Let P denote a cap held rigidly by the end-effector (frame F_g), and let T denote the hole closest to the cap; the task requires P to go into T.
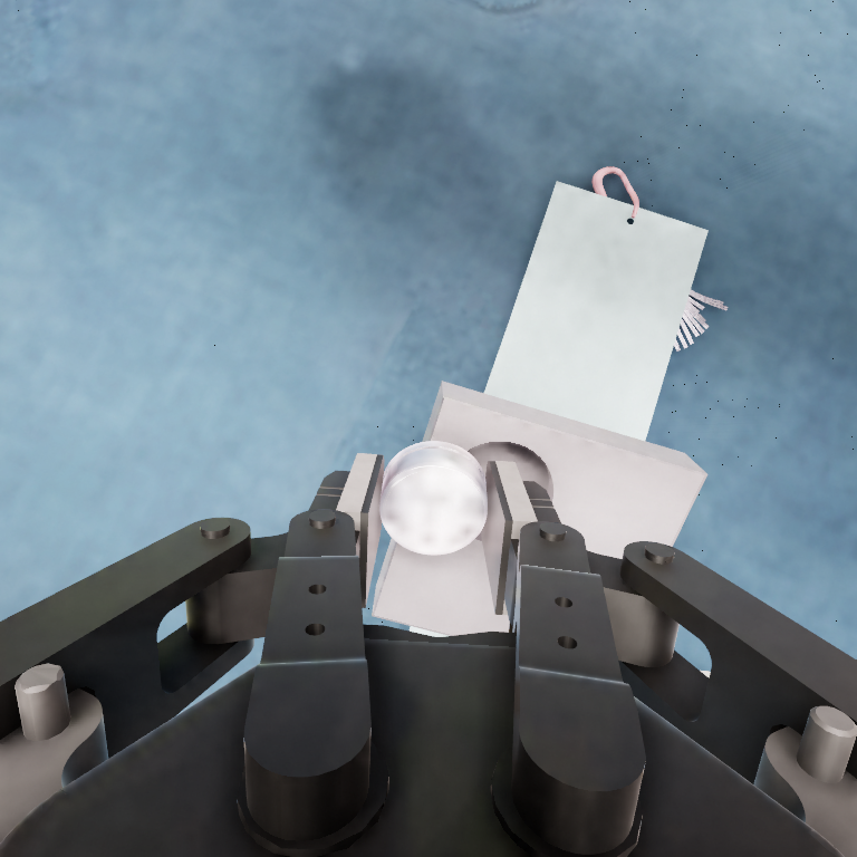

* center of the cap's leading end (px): [433, 487]
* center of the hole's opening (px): [498, 493]
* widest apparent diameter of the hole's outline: 112 px
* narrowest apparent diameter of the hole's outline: 100 px
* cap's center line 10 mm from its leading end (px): [433, 507]
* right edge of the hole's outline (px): [553, 486]
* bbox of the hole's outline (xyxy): [442, 441, 553, 542]
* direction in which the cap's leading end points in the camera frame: [0.02, -0.42, 0.91]
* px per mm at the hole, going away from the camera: 3.3
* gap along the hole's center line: 4.2 mm
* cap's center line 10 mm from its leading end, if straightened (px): [434, 504]
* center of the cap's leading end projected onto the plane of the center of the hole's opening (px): [433, 481]
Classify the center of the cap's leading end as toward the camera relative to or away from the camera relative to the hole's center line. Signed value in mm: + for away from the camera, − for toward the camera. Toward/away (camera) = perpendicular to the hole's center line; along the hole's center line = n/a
-6.1
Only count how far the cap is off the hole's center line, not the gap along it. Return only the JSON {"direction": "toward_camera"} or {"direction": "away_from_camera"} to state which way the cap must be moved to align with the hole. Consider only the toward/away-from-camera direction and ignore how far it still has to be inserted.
{"direction": "away_from_camera"}
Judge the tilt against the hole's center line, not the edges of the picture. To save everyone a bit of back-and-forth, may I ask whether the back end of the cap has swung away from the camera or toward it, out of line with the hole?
Away
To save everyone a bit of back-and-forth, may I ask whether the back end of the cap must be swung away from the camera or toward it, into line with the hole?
Toward
